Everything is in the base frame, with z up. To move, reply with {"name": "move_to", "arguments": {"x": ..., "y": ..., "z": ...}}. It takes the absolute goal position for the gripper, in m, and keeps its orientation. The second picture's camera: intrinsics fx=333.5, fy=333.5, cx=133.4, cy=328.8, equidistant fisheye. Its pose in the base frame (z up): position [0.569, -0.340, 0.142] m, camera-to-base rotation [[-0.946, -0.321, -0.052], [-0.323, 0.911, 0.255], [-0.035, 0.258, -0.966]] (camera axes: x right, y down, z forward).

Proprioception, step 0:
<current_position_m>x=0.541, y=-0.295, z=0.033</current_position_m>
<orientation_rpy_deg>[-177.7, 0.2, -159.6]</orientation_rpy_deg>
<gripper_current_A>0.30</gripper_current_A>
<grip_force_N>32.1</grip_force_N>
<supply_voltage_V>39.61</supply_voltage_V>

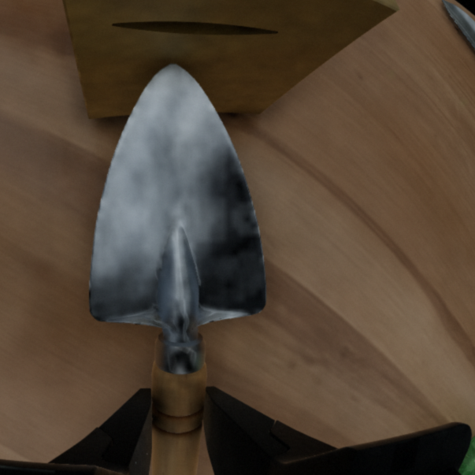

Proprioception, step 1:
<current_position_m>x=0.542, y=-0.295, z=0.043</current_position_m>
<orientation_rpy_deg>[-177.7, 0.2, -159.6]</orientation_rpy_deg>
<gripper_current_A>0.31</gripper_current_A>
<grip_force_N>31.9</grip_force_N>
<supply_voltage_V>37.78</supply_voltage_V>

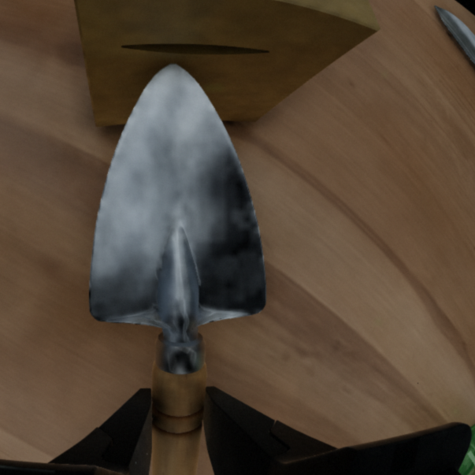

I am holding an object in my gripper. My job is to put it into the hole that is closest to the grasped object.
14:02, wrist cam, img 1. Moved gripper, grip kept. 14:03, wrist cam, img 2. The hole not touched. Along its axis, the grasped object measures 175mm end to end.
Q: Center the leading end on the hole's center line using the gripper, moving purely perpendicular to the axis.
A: {"name": "move_to", "arguments": {"x": 0.536, "y": -0.298, "z": 0.048}}
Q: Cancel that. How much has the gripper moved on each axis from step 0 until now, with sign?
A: x=0.001, y=0.000, z=0.010
